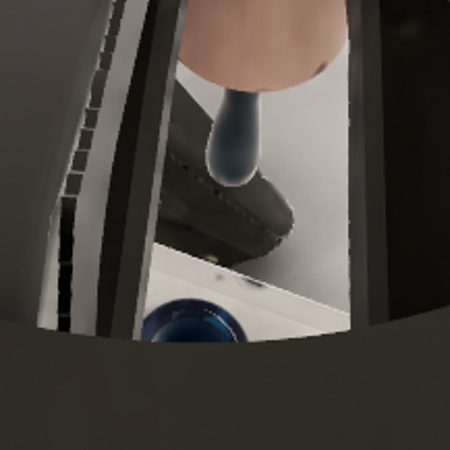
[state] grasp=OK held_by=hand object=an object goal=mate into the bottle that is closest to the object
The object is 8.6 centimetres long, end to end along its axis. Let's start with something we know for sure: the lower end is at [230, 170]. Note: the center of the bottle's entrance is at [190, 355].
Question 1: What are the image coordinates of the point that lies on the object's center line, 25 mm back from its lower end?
[253, 9]
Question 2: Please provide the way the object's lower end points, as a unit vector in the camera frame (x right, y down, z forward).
[-0.10, 0.67, 0.74]
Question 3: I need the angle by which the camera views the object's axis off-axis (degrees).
30°
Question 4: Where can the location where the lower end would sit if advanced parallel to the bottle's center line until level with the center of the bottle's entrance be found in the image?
[222, 227]
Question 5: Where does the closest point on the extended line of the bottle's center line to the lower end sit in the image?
[196, 303]
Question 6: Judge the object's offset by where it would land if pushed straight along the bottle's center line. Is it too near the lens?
No
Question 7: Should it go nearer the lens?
Yes
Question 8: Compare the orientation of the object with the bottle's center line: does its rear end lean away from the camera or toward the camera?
away
